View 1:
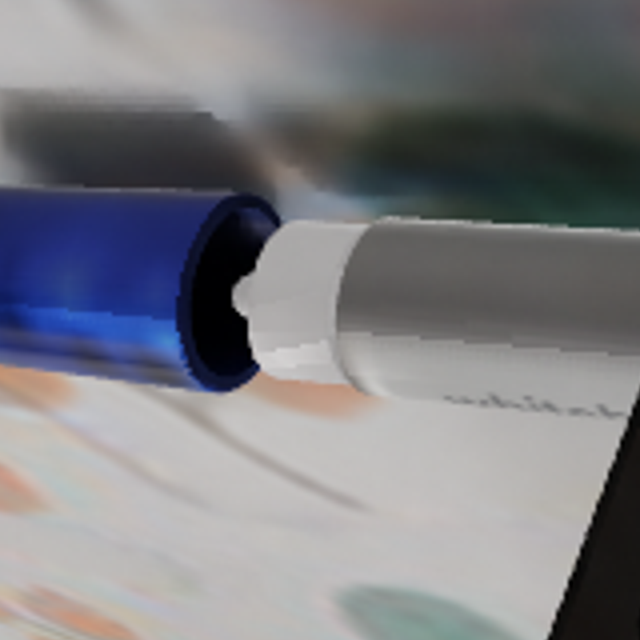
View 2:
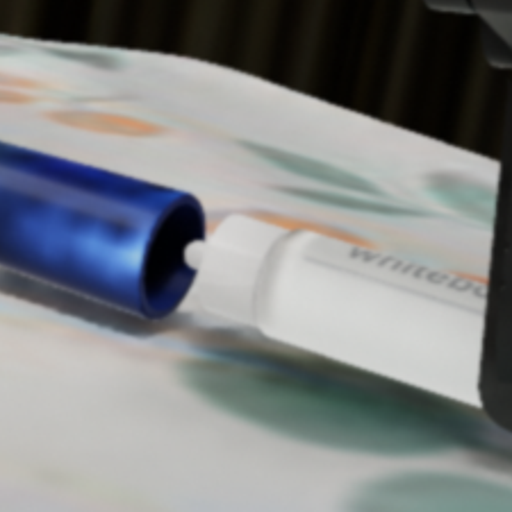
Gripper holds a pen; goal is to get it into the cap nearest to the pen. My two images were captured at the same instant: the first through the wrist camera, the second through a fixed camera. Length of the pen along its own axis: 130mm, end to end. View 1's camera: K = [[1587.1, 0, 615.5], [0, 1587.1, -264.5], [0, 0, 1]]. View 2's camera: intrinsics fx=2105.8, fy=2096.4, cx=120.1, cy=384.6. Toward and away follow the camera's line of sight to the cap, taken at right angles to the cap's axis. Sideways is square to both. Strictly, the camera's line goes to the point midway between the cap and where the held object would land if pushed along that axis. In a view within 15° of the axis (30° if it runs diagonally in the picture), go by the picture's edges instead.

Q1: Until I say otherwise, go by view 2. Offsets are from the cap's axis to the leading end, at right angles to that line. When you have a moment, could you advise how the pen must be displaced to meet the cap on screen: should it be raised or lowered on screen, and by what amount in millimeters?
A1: Lowered, 1.3 mm

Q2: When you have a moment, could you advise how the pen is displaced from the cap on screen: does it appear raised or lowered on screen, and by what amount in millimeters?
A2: Raised, 1.3 mm

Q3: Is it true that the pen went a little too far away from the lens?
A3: Yes

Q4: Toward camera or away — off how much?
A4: 1.1 mm away from the camera.

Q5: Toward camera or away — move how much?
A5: 1.1 mm toward the camera.
